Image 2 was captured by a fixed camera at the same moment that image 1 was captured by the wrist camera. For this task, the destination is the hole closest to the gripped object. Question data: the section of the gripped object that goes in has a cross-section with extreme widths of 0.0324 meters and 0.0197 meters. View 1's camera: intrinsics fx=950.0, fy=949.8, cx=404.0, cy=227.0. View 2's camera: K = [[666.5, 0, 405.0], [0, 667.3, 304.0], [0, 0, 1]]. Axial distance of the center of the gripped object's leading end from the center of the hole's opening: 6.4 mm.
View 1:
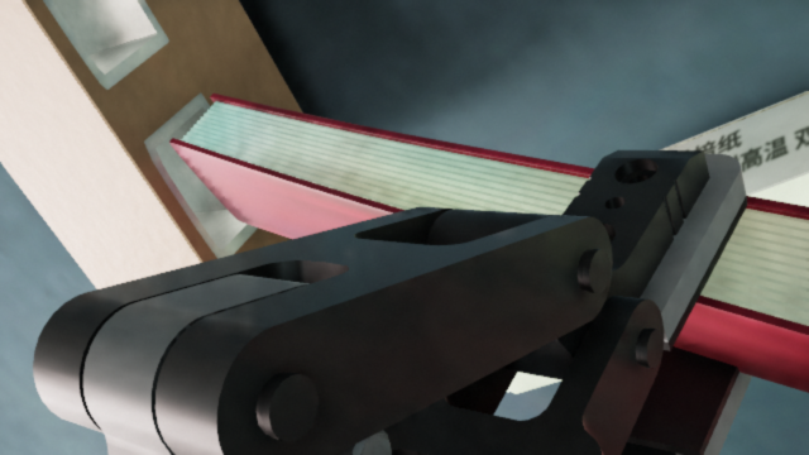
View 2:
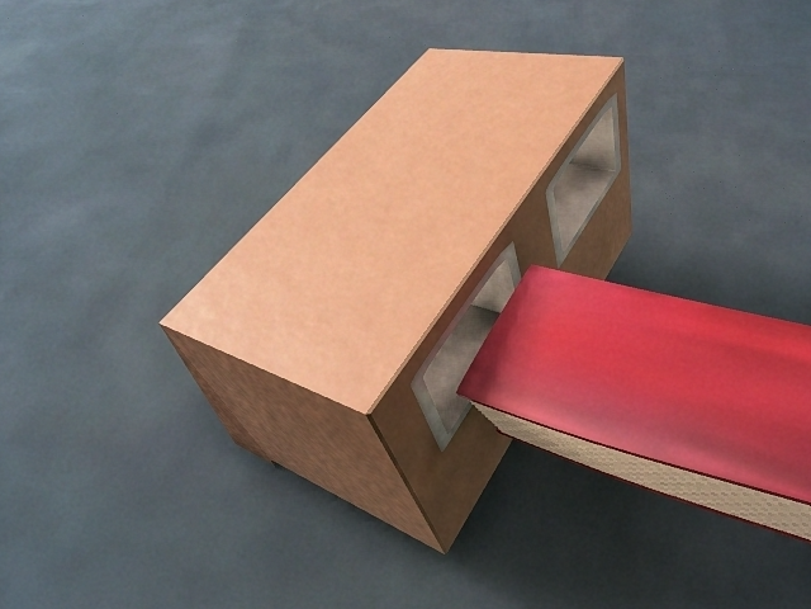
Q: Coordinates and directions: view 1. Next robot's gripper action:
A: Tilt the gripped object's tail end 12 deg up in the image and 9 deg farther from the camera, pivoting on its leading end. Roll it 12 deg clockwise, as seen from its tail end. Move the gripped object 0.49 cm down in the image and 0.10 cm closer to the camera. Then guide it straight in.
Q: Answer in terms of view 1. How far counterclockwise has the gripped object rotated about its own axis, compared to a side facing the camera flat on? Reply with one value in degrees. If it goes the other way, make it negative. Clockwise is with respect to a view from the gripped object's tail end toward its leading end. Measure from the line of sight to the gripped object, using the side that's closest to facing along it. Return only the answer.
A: -32
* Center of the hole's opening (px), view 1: (211, 179)
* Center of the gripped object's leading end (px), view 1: (226, 159)
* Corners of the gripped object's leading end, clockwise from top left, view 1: (213, 92), (280, 174), (238, 223), (166, 143)
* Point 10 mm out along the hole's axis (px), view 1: (234, 176)
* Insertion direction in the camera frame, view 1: [-0.76, 0.06, 0.64]
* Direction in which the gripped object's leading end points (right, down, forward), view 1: [-0.67, -0.17, 0.72]
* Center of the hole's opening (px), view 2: (477, 344)
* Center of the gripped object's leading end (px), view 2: (514, 348)
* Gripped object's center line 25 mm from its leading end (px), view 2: (617, 376)
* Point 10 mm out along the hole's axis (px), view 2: (518, 357)
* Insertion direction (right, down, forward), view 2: [-0.80, -0.25, 0.55]
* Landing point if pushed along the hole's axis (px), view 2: (488, 340)
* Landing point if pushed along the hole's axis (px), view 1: (211, 161)
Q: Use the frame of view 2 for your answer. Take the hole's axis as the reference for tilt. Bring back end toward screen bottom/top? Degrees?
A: Toward screen bottom, 2°
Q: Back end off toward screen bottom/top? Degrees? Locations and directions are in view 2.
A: Toward screen top, 2°
